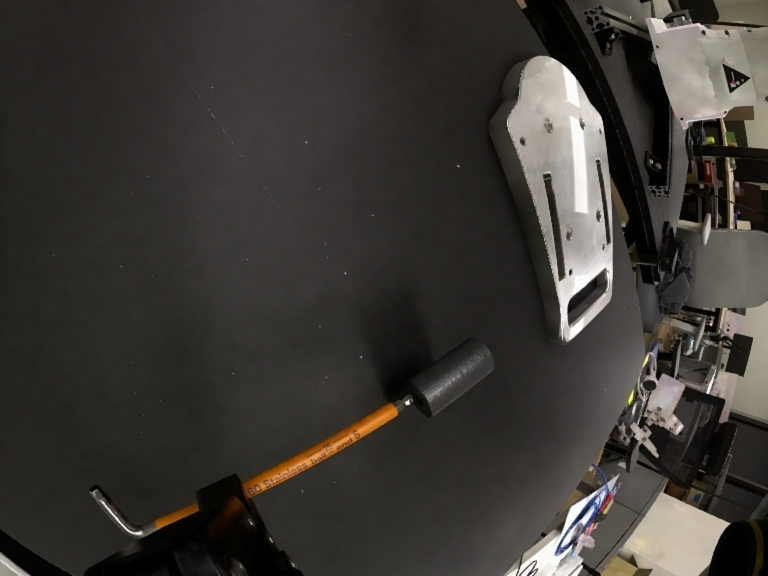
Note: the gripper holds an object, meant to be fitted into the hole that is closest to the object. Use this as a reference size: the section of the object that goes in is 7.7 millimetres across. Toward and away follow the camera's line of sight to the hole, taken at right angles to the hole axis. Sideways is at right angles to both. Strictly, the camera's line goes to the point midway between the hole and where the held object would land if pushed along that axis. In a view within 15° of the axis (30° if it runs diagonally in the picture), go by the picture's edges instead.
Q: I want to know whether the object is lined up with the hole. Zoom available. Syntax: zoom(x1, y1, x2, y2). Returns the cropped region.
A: zoom(340, 360, 440, 460)
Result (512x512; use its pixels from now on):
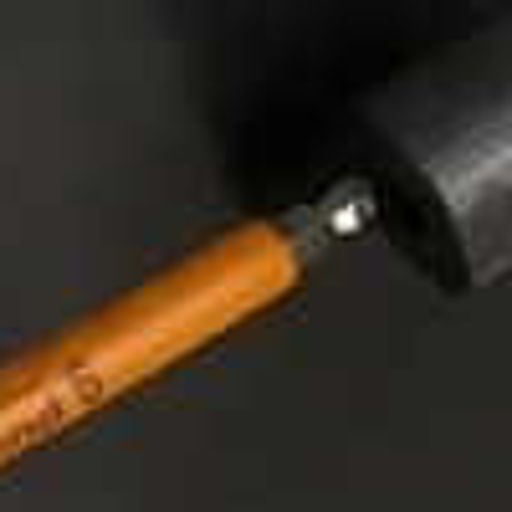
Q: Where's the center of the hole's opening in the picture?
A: (399, 203)
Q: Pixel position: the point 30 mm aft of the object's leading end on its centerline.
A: (120, 344)
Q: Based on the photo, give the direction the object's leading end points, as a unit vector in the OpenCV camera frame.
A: [0.80, -0.34, 0.50]
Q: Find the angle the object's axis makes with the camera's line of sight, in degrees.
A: 65°
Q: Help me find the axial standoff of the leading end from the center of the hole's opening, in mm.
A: 2.7 mm
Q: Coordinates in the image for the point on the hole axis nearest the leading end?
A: (378, 218)
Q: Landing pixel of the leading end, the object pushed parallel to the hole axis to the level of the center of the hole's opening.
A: (386, 178)
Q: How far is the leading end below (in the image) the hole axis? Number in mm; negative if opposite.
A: -2.9
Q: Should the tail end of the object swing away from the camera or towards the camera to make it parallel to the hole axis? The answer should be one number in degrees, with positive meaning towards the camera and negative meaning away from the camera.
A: -10
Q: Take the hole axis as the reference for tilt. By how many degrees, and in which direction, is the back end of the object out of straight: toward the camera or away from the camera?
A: 10°, toward the camera
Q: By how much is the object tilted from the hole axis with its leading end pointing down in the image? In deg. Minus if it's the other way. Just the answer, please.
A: 1
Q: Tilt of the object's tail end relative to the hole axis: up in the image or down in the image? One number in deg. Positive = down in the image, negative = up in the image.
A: -1
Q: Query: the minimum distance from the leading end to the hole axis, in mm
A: 3.1 mm
